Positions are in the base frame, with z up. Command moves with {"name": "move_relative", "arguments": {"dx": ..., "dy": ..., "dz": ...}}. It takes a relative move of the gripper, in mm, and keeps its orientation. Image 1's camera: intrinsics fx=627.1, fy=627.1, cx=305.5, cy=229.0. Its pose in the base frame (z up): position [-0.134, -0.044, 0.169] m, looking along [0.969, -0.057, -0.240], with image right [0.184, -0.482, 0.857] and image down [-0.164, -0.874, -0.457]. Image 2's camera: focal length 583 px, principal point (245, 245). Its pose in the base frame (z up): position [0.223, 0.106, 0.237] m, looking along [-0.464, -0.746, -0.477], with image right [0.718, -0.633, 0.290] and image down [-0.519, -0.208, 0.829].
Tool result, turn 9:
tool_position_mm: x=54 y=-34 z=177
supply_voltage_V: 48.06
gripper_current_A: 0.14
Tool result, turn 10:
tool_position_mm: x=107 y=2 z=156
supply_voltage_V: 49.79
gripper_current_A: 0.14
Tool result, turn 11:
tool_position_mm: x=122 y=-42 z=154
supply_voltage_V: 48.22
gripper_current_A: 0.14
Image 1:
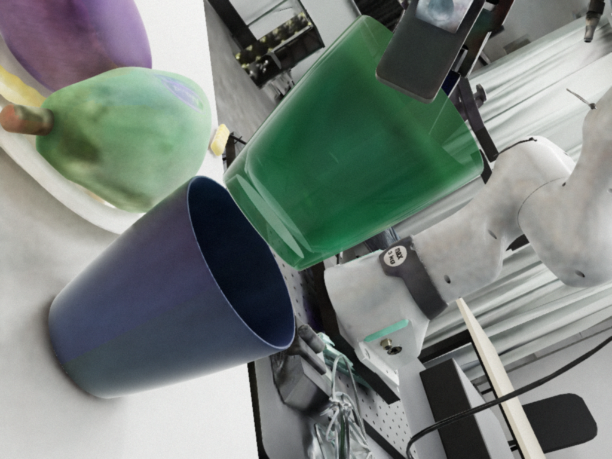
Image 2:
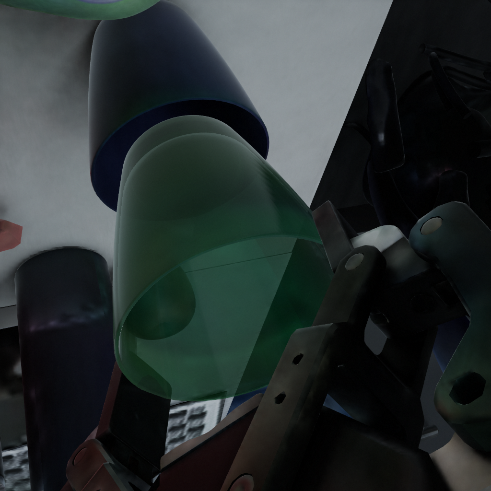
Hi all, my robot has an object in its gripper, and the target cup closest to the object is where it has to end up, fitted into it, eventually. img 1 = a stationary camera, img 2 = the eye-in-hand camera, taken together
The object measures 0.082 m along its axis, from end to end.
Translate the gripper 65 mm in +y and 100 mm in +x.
{"name": "move_relative", "arguments": {"dx": 100, "dy": 65, "dz": 0}}
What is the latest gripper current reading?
0.14 A
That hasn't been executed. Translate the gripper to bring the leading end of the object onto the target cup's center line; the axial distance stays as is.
{"name": "move_relative", "arguments": {"dx": -7, "dy": -10, "dz": 0}}
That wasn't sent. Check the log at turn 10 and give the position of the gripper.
x=107 y=2 z=156
